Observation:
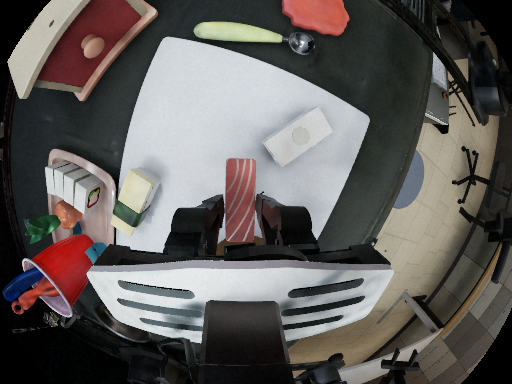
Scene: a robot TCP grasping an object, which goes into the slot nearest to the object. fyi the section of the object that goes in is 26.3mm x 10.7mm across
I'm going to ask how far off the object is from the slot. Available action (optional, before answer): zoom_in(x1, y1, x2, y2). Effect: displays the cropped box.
zoom_in(150, 110, 310, 270)
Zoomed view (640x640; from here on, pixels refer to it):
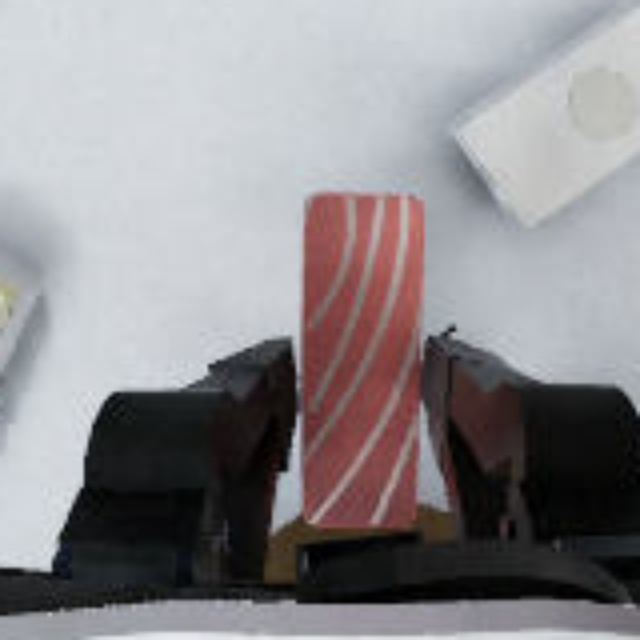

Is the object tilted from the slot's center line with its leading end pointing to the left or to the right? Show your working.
Leading end at (358, 519)
50 mm back along its center line: (361, 307)
If it were straight, that would be at (328, 317)
The difference has a component of 34.9 px to the right
At about 4.6 px/mm, that's 34.9 / 4.6 = 7.6 mm
Its tail end leans asin(7.6 / 50) = 9° that way, so its leading end points to the left
Final answer: Left

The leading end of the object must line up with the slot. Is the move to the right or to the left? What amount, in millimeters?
Left, 1.1 mm

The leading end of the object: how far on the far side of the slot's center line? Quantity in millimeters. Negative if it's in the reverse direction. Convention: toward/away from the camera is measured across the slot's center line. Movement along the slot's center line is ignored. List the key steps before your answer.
Leading end at (358, 519), slot at (359, 553)
Gap along the axis ≈ 13.0 mm
Pushed straight in, it lands at (366, 563)
Its miss has a component of 11.3 px nearer to the camera
Scale that way ≈ 2.3 px/mm
Offset = 11.3 / 2.3 = 4.9 mm
Final answer: -4.9

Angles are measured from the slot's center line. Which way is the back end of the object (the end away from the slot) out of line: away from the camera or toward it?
Away from the camera

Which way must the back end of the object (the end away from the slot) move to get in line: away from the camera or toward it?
Toward it
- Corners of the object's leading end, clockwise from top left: (307, 511), (409, 511), (413, 527), (305, 527)
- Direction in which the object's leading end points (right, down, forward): [-0.03, 0.99, 0.10]
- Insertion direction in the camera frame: [0.09, 0.94, 0.32]
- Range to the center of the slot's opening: 19.5 cm
